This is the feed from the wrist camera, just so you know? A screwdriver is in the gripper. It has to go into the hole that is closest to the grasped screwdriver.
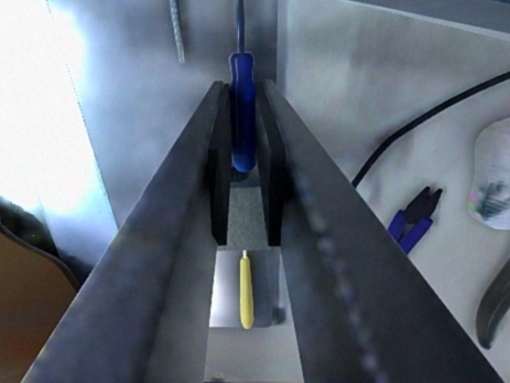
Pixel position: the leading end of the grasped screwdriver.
[245, 167]
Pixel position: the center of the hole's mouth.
[236, 173]
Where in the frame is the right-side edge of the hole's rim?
[249, 173]
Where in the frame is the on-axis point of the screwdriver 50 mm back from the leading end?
[241, 52]
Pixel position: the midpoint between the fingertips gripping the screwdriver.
[243, 113]
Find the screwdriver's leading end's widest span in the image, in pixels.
21 px
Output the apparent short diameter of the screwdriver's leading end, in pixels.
12 px
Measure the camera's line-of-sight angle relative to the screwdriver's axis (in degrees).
57°
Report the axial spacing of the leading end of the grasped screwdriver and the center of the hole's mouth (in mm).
3.5 mm
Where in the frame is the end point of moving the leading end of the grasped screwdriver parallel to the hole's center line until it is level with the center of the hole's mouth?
[245, 173]
